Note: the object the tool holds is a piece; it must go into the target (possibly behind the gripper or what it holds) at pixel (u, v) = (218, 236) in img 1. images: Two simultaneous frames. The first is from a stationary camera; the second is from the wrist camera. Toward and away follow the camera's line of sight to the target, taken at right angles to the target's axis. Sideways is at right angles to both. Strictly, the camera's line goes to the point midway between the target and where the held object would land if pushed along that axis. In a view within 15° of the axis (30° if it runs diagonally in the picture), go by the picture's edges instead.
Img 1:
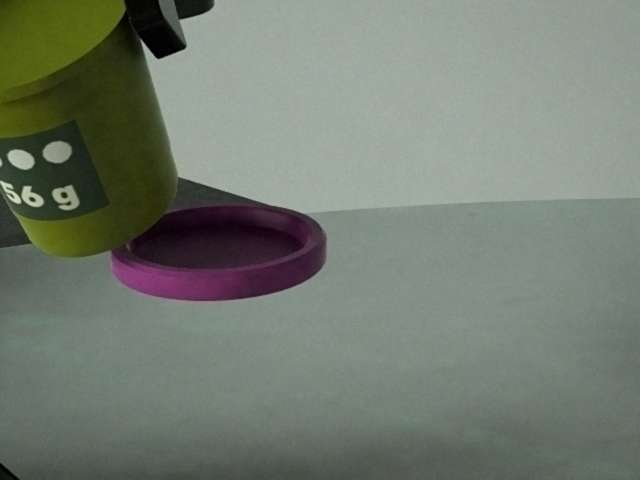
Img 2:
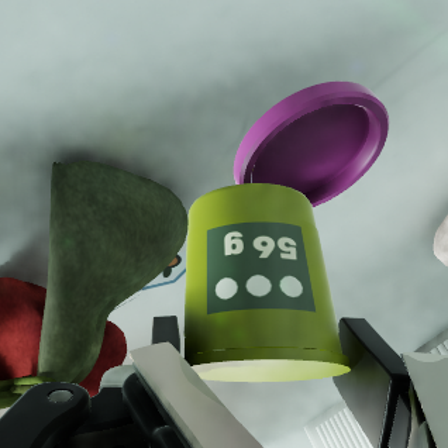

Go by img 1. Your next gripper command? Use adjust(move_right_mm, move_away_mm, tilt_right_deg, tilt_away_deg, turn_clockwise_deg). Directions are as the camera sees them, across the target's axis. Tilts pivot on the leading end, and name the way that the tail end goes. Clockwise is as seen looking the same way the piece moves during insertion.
adjust(25.7, 1.8, 18, 17, 0)
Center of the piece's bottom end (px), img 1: (104, 205)
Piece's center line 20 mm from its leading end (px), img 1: (71, 137)
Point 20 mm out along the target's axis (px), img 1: (214, 153)
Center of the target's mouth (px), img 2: (315, 160)
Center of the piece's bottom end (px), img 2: (249, 209)
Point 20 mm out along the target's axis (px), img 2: (344, 207)
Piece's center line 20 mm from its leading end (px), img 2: (251, 272)
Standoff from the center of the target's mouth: 9.6 mm
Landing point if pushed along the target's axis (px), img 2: (238, 186)
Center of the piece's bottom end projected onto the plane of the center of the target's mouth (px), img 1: (107, 245)
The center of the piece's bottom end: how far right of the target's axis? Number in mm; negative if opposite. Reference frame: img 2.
-24.4
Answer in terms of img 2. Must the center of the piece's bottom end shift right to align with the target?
Yes
